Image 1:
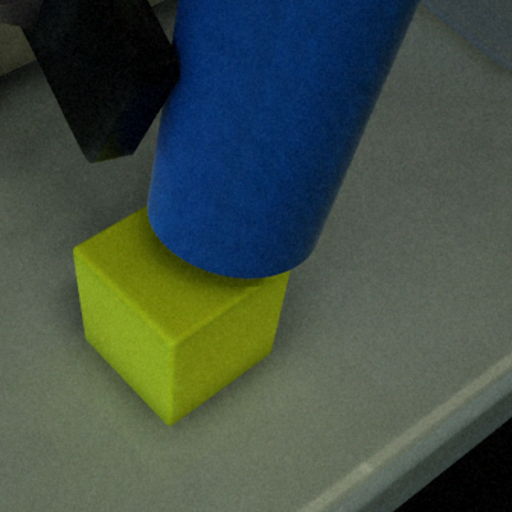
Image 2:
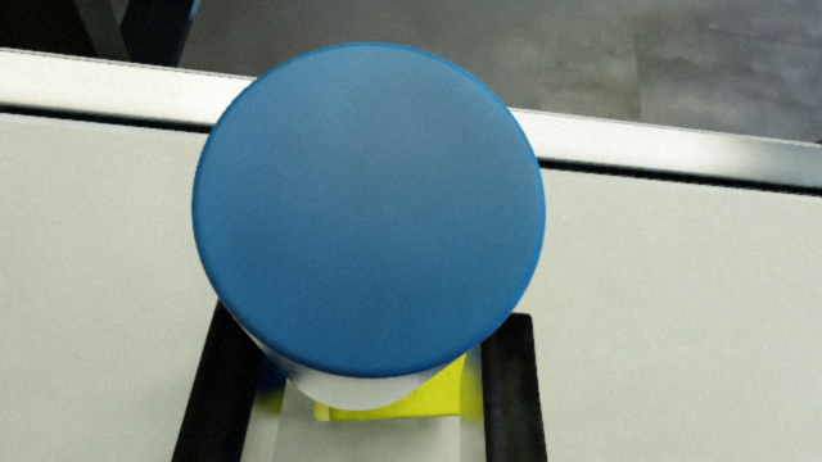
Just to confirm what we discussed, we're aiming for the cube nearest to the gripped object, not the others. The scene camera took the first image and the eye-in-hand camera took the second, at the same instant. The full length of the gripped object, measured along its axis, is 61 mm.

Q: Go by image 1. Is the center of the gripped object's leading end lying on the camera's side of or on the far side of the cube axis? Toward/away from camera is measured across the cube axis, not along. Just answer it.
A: far side
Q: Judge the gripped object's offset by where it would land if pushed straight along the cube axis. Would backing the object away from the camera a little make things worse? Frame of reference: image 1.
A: Yes
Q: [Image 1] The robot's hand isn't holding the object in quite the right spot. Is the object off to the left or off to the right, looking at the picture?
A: It's off to the right.
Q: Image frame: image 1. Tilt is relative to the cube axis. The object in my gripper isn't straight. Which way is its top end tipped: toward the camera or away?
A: Away from the camera.
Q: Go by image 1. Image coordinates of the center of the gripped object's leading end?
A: (233, 217)
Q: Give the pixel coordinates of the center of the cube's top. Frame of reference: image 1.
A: (181, 253)
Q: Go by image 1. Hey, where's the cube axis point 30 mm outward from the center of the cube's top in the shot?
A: (188, 106)
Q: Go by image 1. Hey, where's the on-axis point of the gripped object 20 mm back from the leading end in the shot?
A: (260, 115)
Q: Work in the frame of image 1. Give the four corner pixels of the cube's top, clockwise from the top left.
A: (68, 246), (188, 177), (296, 261), (171, 346)
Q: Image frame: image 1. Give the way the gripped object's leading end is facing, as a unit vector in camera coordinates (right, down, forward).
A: [-0.09, 0.62, 0.78]
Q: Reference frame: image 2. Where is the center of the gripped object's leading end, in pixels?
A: (358, 318)
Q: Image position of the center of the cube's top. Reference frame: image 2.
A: (406, 336)
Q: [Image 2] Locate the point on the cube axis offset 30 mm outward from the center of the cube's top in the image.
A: (455, 312)
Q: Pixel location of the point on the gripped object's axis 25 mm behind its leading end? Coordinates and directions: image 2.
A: (364, 288)
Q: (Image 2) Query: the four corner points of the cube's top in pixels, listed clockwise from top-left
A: (326, 258), (476, 259), (487, 415), (328, 422)
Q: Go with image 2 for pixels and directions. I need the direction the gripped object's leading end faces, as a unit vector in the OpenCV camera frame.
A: [-0.10, 0.29, 0.95]
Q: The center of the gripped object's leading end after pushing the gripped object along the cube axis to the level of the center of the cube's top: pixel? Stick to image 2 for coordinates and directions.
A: (354, 322)
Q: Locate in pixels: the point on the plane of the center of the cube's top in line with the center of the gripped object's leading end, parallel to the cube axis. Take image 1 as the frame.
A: (230, 237)
